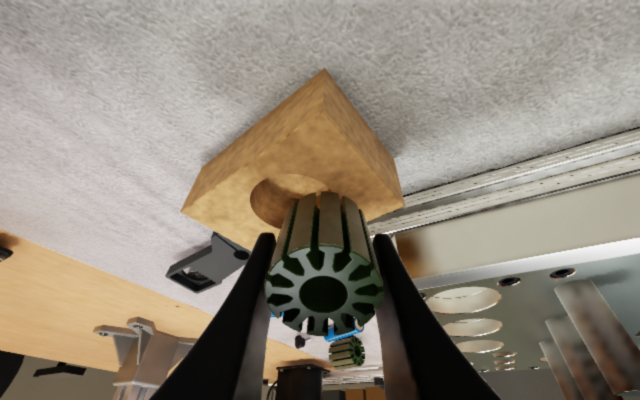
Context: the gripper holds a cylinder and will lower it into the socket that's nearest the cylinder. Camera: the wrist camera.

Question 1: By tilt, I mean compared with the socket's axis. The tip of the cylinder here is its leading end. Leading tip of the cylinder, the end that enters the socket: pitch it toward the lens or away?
Toward the lens
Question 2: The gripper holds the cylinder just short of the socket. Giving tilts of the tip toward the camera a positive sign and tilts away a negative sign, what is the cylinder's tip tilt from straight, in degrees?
-23°
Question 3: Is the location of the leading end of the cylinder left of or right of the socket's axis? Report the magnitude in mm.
right, 15.9 mm
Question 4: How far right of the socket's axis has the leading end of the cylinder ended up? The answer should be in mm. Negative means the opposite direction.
15.9
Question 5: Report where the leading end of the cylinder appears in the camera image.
[324, 229]
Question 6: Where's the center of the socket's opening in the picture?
[294, 206]
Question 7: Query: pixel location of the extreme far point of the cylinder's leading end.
[320, 263]
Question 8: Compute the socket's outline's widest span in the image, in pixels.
88 px
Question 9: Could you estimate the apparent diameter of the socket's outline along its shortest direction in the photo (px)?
57 px
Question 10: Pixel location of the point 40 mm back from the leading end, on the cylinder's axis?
[323, 289]
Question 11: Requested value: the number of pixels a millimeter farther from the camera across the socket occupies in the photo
1.3
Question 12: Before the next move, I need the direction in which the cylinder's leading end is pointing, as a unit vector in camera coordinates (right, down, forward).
[0.02, -0.42, 0.91]
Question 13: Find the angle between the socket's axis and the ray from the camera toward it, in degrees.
50 degrees
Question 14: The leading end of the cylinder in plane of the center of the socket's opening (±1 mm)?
no
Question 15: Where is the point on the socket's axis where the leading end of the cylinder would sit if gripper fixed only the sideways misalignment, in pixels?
[291, 228]
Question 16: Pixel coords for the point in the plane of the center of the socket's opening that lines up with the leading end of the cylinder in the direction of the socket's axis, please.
[325, 207]
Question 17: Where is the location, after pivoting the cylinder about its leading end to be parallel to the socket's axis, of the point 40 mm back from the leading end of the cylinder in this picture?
[322, 315]
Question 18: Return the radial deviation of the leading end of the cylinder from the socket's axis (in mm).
15.9 mm
